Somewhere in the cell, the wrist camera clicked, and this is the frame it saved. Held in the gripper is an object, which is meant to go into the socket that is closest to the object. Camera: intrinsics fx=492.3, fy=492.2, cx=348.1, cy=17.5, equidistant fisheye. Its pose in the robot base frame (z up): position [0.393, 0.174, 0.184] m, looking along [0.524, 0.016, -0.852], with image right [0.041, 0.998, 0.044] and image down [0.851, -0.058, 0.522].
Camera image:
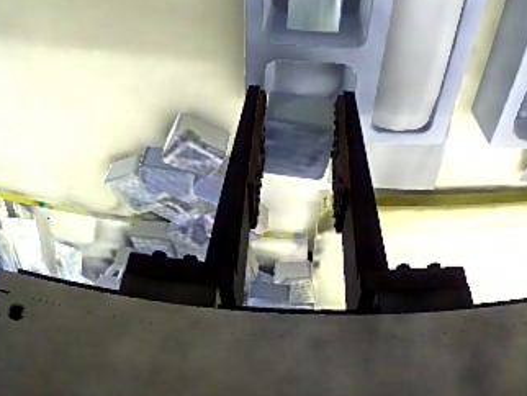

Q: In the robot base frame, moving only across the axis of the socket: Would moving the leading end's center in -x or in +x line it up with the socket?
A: -x

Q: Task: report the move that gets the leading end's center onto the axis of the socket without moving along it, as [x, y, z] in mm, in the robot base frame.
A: [-1.5, 4.5, 0.0]

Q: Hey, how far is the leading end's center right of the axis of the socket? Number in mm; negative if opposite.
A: -4.3

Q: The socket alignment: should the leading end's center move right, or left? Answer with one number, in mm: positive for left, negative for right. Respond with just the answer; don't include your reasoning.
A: -4.3

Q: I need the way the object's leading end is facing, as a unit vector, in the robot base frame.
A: [-0.05, 0.00, -1.00]

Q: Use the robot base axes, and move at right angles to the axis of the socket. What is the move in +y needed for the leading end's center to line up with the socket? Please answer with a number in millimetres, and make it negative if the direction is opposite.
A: 4.5

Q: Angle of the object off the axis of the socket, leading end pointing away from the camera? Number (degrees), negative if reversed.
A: -3

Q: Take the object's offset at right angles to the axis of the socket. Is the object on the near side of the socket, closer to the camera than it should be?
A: No

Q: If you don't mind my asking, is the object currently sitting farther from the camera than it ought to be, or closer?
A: farther

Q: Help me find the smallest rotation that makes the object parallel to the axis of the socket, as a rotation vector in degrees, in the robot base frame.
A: [0, -3, 0]

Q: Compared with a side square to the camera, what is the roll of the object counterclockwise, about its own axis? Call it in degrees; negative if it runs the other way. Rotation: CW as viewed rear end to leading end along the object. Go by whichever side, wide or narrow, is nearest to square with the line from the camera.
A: -8

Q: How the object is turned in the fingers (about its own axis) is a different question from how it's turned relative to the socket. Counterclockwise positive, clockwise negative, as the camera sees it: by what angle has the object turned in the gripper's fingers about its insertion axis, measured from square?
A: -7°

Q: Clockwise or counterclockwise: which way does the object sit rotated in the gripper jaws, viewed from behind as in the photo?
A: Clockwise
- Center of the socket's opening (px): (308, 96)
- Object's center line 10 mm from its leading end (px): (296, 139)
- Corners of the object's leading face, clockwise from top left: (269, 86), (339, 98), (322, 150), (259, 140)
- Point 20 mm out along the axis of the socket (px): (307, 129)
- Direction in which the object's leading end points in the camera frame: [-0.04, -0.56, 0.83]
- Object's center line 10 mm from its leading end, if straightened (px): (296, 138)
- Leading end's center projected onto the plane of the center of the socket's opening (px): (298, 99)
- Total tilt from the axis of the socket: 3 degrees
